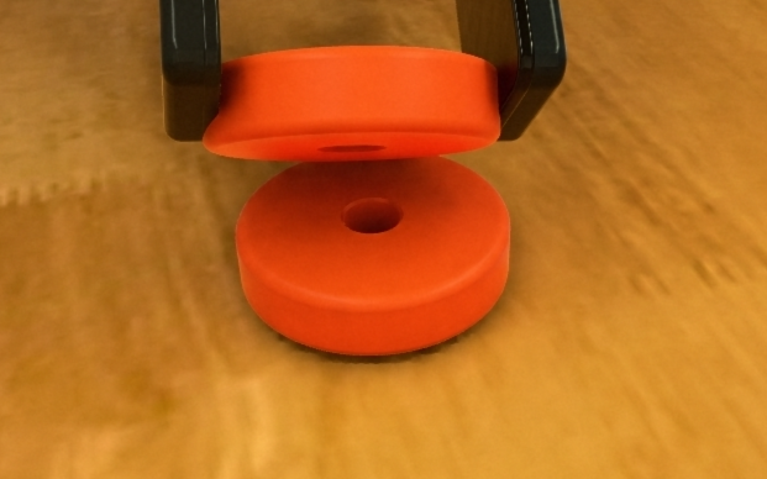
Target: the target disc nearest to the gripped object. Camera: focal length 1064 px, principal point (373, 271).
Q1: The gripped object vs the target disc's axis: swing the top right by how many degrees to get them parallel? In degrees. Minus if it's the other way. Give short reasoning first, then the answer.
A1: Leading end at (351, 148)
10 mm back along its center line: (349, 69)
If it were straight, that would be at (347, 77)
The difference has a component of 2.2 px right
At about 8.07 px/mm, that's 2.2 / 8.07 = 0.3 mm
Its top leans asin(0.3 / 10) = 2° that way, so its leading end points left
Answer: -2

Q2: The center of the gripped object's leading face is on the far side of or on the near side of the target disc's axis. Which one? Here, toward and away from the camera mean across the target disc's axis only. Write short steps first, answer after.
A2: Leading end at (351, 148), target disc at (372, 215)
Gap along the axis ≈ 12.5 mm
Pushed straight on, it lands at (356, 228)
Its miss has a component of 12.9 px to the near side
Scale that way ≈ 4.26 px/mm
Offset = 12.9 / 4.26 = 3.0 mm
Answer: near side

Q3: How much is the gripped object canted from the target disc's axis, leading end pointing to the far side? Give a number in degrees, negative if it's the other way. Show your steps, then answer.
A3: If it were straight, the gripped object would be seen about 59° from end-on
It's seen about 96° from end-on
Its top leans 96 - 59 = 37° to the far side, so its leading end points to the near side
Answer: -37

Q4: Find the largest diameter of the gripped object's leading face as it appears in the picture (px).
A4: 299 px

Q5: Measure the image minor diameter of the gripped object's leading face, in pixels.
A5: 30 px

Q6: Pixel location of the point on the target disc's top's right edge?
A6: (509, 207)

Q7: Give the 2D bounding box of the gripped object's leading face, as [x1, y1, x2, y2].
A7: [202, 131, 500, 162]

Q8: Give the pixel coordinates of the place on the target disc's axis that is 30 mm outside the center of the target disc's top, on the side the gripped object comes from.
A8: (361, 8)

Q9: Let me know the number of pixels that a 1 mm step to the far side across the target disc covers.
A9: 4.2
